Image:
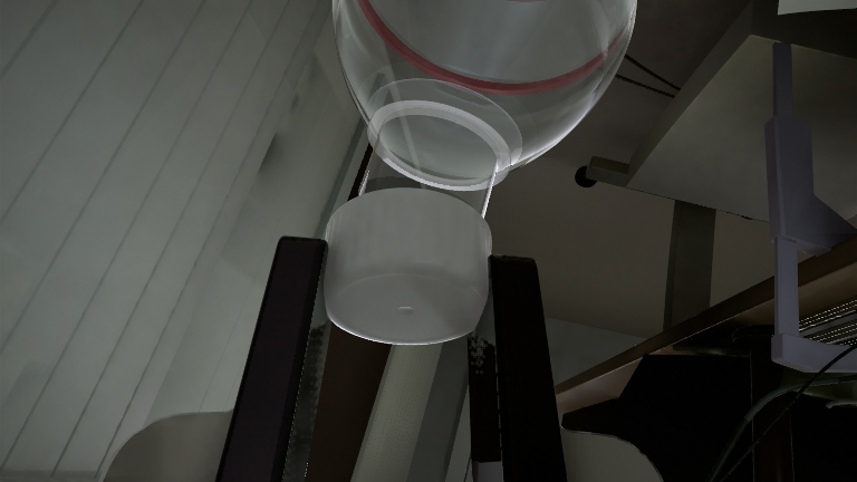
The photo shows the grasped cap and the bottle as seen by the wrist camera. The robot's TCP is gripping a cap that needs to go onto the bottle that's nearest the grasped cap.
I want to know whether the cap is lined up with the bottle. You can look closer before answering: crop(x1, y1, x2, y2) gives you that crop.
crop(220, 40, 590, 410)
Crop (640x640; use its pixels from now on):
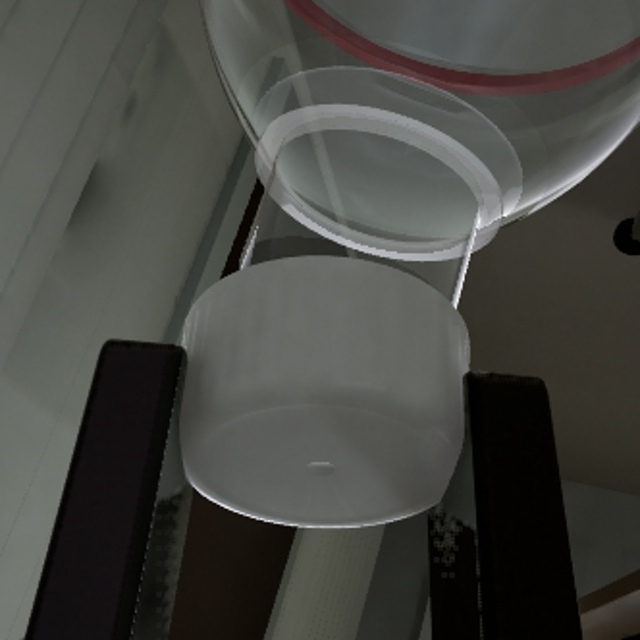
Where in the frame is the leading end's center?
(326, 350)
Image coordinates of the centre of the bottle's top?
(375, 197)
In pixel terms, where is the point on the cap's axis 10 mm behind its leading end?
(322, 440)
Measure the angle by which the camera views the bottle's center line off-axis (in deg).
59 degrees
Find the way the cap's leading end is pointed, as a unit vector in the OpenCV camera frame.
[0.02, -0.81, 0.58]
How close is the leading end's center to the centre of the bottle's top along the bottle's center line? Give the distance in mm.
22.0 mm
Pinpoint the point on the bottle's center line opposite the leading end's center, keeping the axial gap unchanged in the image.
(320, 373)
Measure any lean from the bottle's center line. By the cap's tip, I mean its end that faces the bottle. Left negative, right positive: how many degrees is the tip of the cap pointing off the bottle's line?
-12°
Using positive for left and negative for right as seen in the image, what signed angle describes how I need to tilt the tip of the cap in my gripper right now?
-12°
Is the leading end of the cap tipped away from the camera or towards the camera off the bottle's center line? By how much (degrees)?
away, 15 degrees
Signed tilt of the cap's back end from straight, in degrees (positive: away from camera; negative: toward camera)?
-15°
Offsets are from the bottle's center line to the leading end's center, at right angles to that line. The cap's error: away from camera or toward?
Toward the camera.
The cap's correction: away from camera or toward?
Away from the camera.
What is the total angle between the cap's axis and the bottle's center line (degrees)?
19 degrees
